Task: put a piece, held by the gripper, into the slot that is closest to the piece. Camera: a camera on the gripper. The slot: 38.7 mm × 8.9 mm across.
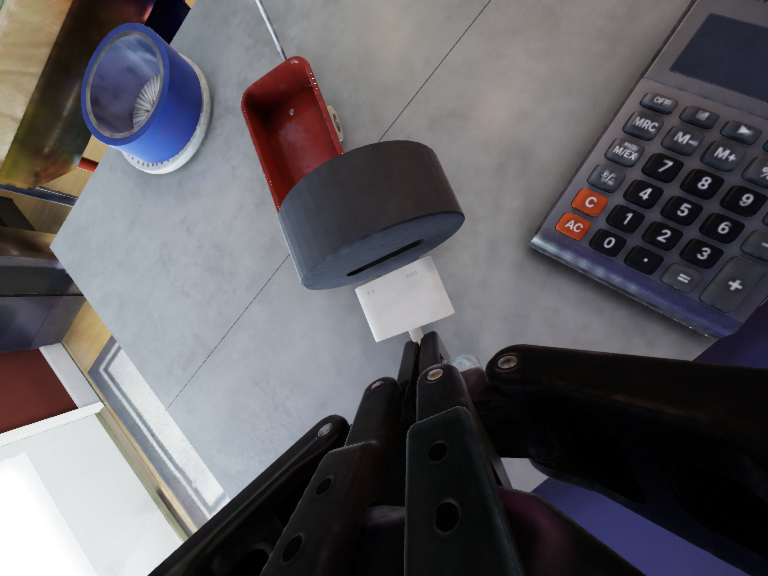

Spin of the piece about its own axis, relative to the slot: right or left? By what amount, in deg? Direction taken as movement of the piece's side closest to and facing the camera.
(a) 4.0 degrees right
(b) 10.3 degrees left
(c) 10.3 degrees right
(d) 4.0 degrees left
d
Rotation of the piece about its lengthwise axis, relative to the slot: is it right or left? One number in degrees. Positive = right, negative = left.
-4.0
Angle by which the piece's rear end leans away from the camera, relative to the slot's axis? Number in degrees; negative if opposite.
1.7
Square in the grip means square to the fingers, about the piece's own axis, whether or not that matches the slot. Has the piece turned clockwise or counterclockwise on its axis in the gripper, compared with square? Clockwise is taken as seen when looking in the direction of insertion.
counterclockwise
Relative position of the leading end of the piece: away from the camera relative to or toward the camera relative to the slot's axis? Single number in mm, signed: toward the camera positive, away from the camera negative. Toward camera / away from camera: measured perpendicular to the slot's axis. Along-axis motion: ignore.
-2
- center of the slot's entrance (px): (384, 258)
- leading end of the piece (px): (391, 273)
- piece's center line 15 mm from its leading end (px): (404, 304)
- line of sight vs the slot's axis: 77.7 degrees
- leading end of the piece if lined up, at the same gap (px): (390, 272)
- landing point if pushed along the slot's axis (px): (385, 259)
